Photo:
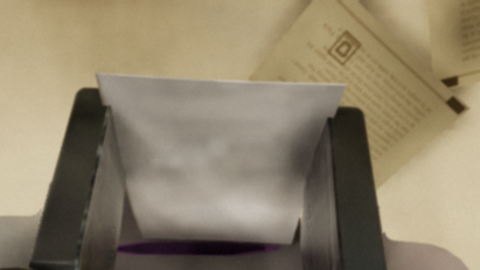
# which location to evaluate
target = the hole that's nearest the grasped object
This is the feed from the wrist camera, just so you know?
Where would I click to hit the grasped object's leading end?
[216, 241]
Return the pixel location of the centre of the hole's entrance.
[188, 248]
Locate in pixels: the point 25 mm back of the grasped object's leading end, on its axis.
[216, 191]
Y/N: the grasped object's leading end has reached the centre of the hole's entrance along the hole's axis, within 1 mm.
yes
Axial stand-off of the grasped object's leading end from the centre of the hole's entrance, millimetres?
1.0 mm
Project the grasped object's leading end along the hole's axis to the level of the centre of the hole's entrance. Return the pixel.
[216, 243]
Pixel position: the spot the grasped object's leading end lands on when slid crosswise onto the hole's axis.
[188, 246]
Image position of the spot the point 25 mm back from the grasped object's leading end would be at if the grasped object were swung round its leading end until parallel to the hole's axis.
[214, 168]
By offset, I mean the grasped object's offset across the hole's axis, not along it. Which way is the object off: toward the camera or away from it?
Away from the camera, 1.0 mm.
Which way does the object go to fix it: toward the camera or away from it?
Toward the camera, 1.0 mm.
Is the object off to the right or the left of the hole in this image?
The right
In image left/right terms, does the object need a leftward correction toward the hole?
Yes
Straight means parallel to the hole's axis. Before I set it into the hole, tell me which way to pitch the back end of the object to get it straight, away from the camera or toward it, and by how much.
Away from the camera by 14.0°
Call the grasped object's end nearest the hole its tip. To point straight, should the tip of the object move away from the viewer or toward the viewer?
toward
